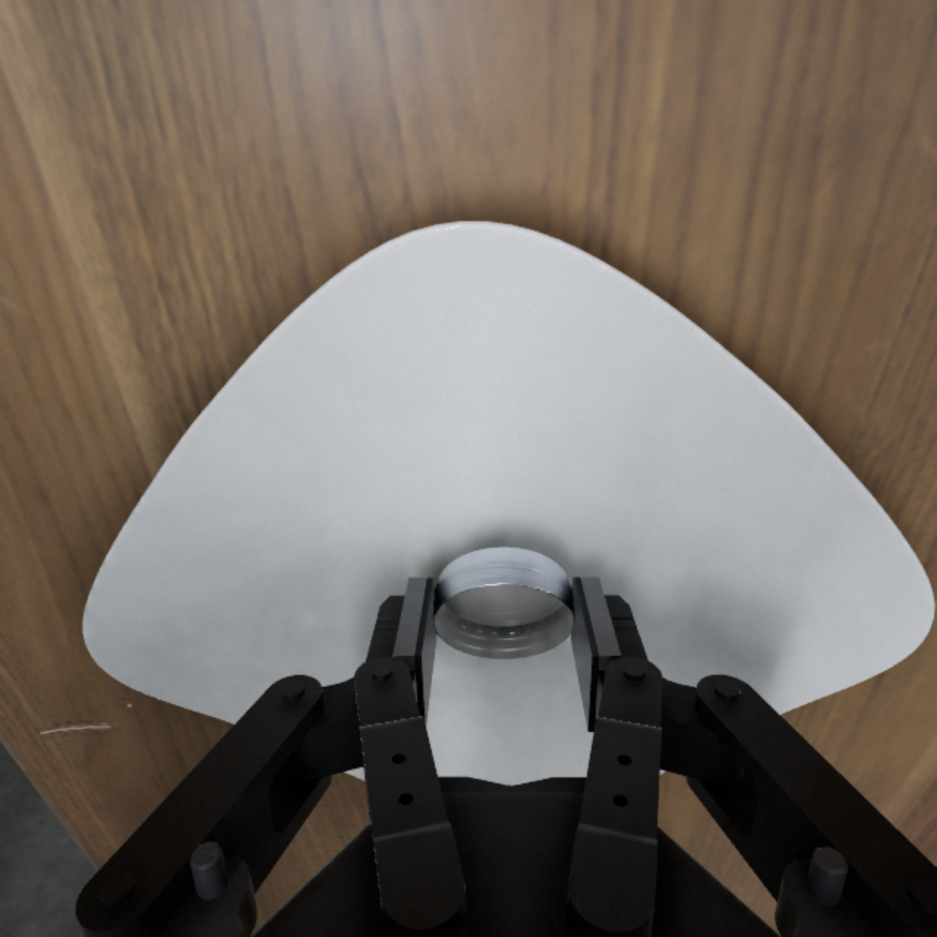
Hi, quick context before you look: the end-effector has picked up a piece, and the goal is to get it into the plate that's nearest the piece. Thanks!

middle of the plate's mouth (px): (499, 613)
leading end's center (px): (502, 584)
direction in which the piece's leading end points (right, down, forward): [0.02, -0.73, 0.69]
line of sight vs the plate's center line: 49°
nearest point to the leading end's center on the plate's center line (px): (499, 632)
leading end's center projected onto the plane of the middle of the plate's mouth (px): (502, 566)
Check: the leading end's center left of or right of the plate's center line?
right
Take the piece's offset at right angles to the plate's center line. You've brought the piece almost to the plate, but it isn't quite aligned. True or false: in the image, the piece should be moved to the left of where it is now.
True
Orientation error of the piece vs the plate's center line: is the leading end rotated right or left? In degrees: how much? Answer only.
0°
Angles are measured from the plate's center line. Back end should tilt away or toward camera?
toward
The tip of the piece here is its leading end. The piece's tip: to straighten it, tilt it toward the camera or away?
Away, by 9°.
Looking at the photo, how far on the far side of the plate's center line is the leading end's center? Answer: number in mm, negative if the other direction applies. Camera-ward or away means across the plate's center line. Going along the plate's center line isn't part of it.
-20.9
